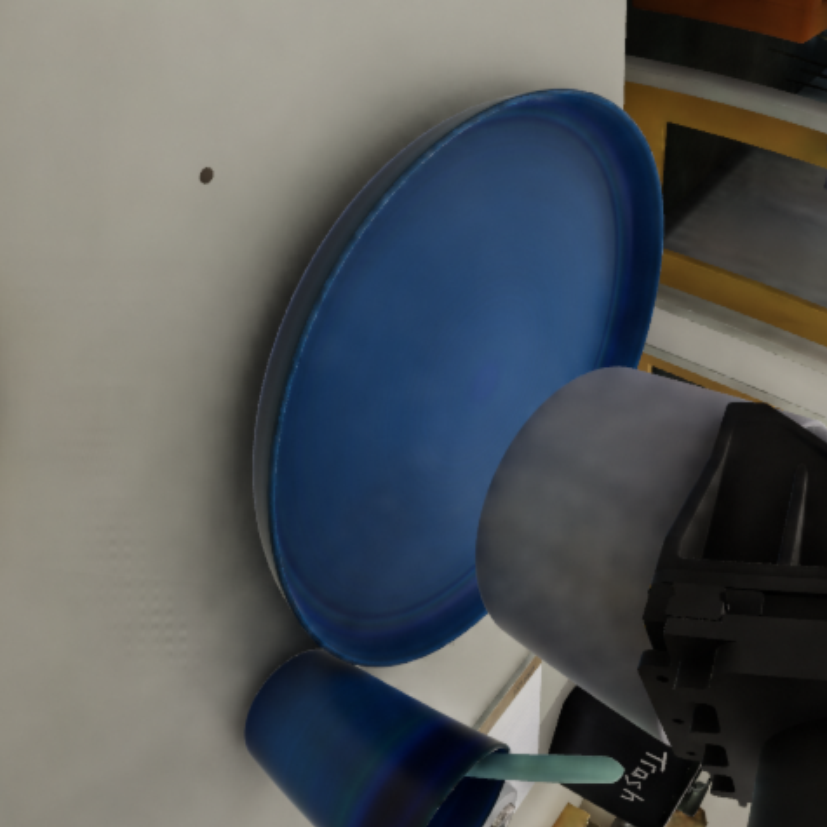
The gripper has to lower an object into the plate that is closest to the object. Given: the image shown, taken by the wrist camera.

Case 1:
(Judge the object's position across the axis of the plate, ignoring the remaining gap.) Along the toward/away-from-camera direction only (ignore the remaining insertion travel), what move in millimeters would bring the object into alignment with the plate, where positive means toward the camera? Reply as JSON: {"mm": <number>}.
{"mm": 9}
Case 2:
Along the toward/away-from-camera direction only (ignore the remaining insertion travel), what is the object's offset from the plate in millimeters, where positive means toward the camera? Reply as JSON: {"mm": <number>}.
{"mm": -9}
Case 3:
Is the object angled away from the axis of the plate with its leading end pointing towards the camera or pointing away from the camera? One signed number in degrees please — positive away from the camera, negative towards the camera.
14.6
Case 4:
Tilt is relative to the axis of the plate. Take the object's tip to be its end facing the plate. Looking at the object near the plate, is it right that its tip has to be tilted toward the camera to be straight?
Yes
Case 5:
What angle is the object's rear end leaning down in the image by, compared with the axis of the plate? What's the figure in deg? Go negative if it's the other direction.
-1.0
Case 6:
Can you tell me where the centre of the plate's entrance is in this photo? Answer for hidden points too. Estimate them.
[519, 399]
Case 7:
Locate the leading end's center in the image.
[577, 504]
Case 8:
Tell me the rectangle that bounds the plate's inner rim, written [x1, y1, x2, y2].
[275, 97, 658, 661]
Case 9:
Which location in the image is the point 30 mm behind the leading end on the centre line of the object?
[638, 534]
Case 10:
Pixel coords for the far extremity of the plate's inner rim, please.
[600, 450]
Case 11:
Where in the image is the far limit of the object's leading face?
[637, 526]
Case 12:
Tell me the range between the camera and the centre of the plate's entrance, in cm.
25.8 cm
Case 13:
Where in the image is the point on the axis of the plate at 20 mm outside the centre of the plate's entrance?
[561, 418]
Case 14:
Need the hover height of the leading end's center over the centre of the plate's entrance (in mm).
38 mm
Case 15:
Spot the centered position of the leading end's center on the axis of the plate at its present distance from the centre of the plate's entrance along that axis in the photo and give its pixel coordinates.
[601, 437]
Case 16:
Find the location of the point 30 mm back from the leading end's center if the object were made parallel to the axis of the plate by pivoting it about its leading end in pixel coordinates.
[644, 537]
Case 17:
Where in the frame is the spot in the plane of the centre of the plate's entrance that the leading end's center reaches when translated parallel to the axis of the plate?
[499, 465]
